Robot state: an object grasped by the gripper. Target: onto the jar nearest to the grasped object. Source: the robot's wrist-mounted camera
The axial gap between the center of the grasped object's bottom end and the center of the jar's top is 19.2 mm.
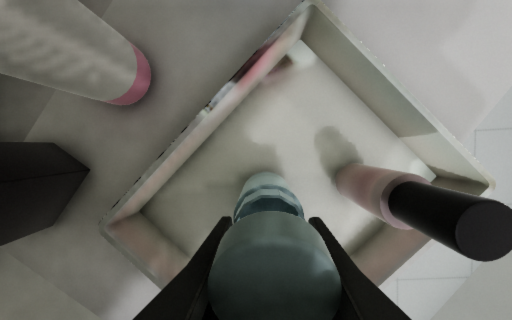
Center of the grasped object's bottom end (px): (271, 258)
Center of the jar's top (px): (269, 230)
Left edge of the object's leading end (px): (218, 261)
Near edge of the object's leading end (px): (266, 209)
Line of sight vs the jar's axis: 25 degrees
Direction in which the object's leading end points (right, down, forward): [0.04, -0.25, 0.97]
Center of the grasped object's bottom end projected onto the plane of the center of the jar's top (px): (269, 235)
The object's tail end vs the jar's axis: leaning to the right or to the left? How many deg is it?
Left, 2 degrees
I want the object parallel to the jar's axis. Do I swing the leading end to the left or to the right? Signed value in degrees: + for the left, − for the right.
2
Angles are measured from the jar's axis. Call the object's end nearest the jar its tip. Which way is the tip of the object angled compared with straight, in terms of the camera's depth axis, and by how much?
Toward the camera, 10°
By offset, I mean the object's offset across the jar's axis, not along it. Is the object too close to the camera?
No.
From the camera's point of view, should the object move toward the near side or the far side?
Toward the near side.
